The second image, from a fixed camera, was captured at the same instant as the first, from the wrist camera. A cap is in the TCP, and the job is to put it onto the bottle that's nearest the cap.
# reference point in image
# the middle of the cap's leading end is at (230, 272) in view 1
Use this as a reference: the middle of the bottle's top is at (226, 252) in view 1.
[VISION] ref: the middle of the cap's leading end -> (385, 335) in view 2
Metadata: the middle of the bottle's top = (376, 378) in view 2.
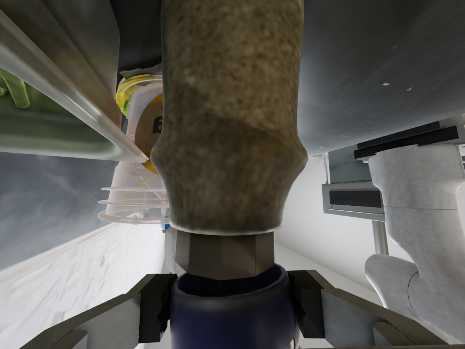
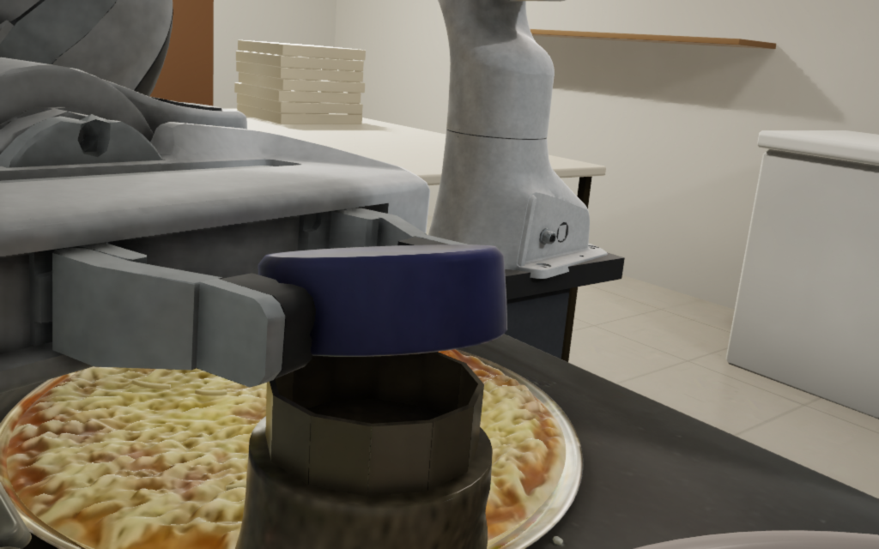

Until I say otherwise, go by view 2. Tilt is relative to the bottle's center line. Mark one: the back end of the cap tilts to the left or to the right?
left

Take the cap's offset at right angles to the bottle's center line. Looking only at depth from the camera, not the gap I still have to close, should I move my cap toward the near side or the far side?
Toward the near side.

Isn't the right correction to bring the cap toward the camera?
Yes

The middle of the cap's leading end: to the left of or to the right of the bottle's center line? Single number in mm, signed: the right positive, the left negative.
+1

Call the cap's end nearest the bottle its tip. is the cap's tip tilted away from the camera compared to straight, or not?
no

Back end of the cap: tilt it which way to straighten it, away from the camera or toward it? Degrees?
Toward the camera, 12°

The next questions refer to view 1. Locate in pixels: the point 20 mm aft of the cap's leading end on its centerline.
(234, 321)

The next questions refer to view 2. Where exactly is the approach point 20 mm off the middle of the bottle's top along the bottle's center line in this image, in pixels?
(381, 296)

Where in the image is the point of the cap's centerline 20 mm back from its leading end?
(381, 250)

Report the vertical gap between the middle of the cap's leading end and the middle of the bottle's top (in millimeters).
10 mm

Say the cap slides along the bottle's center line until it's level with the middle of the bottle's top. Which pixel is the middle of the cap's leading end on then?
(382, 375)

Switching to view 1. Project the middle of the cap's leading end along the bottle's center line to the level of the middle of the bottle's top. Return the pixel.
(230, 252)

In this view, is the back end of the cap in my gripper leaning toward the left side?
No

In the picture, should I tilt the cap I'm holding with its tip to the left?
No
